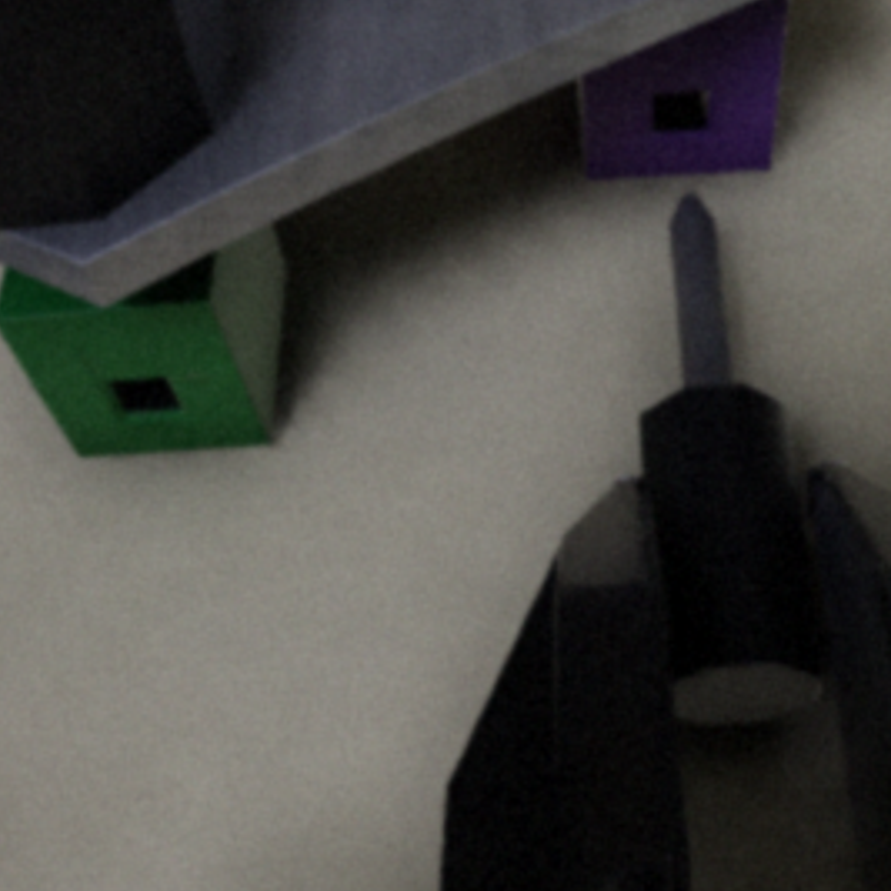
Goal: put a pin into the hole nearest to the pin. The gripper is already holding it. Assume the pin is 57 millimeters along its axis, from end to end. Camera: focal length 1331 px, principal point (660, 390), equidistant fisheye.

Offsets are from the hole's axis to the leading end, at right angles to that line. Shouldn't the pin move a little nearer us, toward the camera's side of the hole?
Yes
